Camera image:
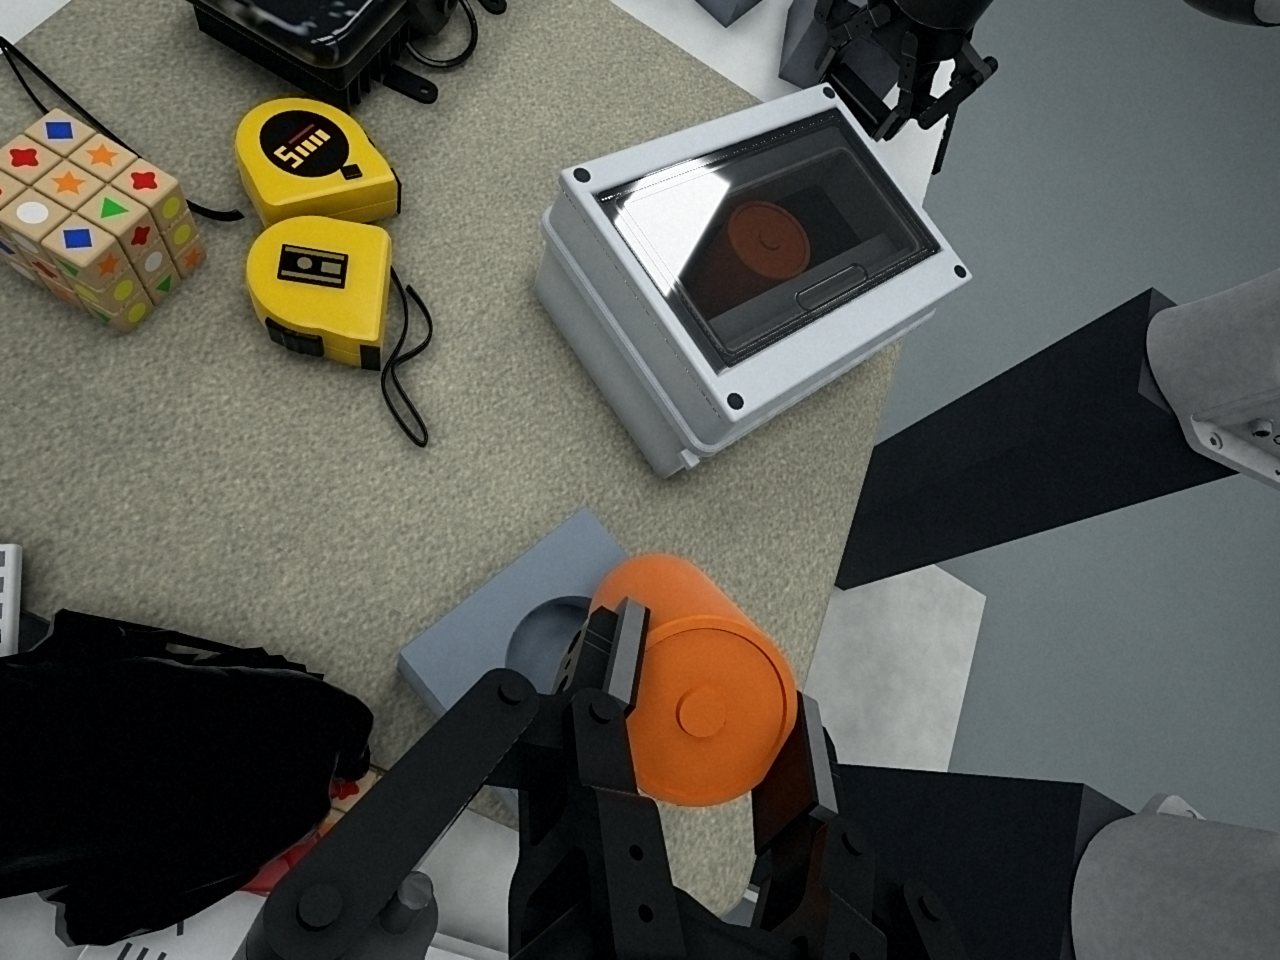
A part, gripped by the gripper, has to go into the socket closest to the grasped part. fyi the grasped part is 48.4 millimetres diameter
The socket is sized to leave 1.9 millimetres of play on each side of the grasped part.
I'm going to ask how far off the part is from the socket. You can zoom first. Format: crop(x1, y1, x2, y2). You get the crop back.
crop(350, 440, 780, 870)
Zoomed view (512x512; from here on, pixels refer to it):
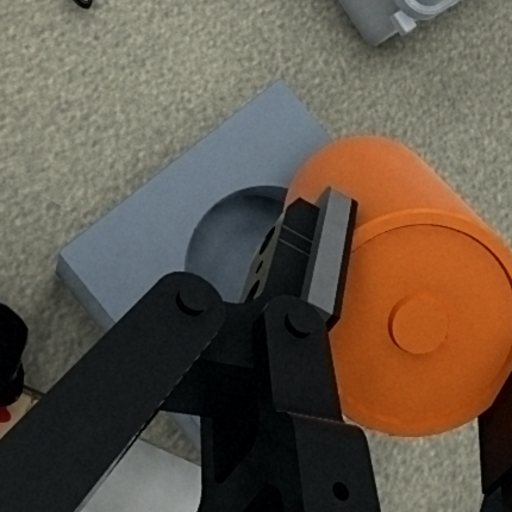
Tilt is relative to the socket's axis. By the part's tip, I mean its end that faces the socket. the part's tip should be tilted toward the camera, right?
yes
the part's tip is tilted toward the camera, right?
no
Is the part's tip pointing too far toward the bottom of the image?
No
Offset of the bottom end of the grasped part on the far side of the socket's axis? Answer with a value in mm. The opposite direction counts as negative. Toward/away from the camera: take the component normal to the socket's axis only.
+24.6
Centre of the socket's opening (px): (267, 267)
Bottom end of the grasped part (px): (363, 215)
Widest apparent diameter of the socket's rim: 168 px
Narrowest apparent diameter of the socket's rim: 158 px
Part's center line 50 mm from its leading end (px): (393, 273)
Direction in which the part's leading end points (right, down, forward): [-0.12, -0.08, 0.99]
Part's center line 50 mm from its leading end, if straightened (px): (433, 188)
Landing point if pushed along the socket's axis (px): (330, 228)
